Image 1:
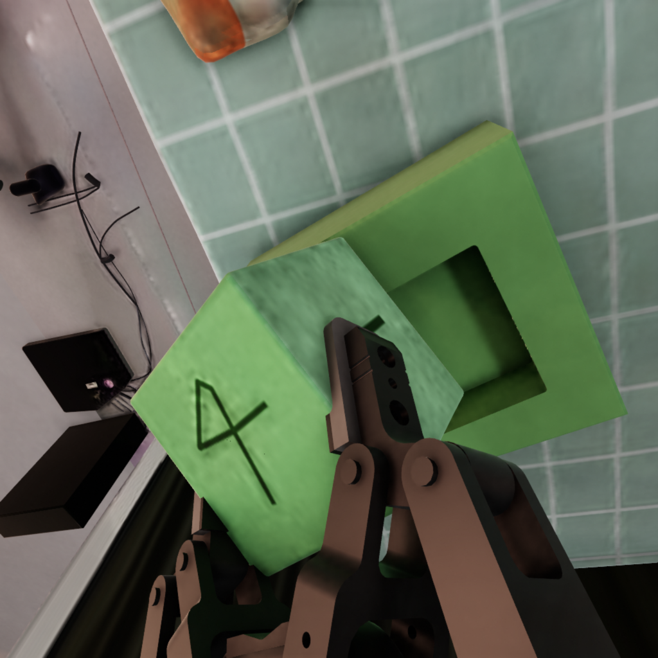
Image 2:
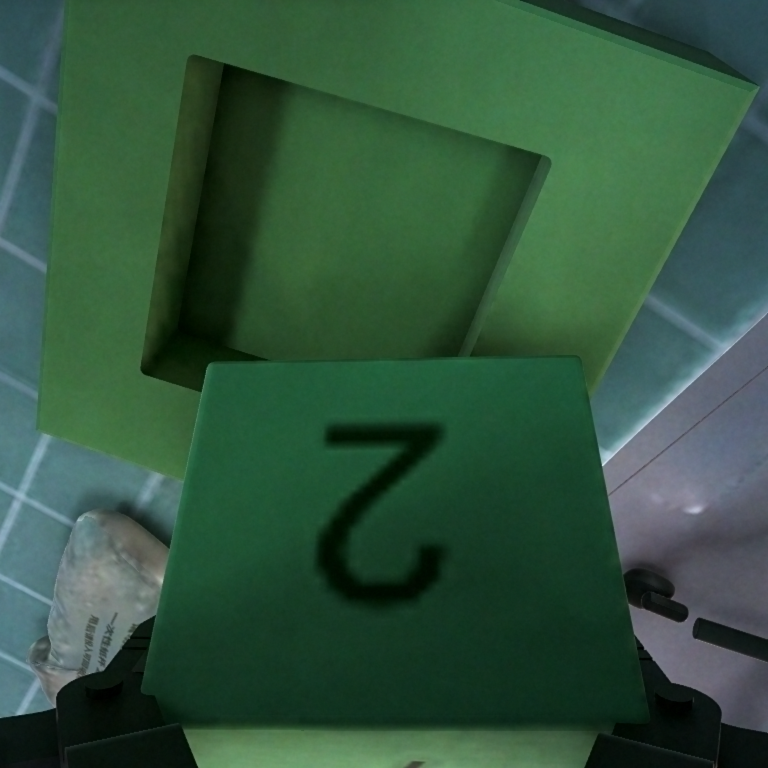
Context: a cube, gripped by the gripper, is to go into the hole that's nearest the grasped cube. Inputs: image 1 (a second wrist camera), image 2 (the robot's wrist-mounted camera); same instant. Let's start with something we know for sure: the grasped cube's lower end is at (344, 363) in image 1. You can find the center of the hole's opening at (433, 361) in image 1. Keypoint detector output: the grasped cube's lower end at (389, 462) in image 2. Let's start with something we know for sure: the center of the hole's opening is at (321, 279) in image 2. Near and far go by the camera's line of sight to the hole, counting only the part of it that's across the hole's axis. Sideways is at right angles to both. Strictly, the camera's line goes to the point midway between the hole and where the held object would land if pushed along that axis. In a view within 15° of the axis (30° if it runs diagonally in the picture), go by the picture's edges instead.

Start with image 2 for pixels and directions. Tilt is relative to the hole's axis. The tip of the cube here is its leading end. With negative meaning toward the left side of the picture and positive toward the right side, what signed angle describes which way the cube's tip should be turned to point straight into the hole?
+15°
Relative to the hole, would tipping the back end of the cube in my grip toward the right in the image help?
No
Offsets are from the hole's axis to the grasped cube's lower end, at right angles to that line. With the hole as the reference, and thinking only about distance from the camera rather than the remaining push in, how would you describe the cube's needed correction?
Closer to the camera
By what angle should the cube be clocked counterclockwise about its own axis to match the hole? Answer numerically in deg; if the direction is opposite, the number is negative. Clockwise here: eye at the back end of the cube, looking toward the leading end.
-14
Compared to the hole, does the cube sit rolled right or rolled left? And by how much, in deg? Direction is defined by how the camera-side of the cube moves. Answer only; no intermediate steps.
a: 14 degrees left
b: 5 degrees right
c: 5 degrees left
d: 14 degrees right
a
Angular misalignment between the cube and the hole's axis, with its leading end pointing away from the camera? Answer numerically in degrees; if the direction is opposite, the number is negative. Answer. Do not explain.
-17
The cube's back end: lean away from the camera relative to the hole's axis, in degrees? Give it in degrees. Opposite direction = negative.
17
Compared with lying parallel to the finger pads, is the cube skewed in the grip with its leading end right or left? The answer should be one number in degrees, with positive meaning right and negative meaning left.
0
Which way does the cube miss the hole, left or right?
right
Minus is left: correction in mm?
-28.4 mm
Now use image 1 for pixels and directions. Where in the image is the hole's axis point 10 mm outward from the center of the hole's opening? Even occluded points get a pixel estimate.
(435, 375)
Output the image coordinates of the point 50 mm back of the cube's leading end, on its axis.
(272, 424)
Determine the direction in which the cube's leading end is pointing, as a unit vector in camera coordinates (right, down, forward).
[0.47, -0.31, 0.83]
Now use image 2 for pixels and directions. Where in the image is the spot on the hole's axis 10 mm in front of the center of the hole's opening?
(310, 297)
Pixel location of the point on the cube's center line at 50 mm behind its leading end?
(386, 702)
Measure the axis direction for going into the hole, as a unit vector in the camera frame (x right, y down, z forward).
[0.16, -0.50, 0.85]
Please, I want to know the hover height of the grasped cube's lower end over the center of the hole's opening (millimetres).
18.3 mm
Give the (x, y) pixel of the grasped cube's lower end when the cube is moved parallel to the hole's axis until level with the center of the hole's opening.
(401, 416)
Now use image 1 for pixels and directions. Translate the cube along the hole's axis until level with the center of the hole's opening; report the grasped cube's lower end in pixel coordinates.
(348, 339)
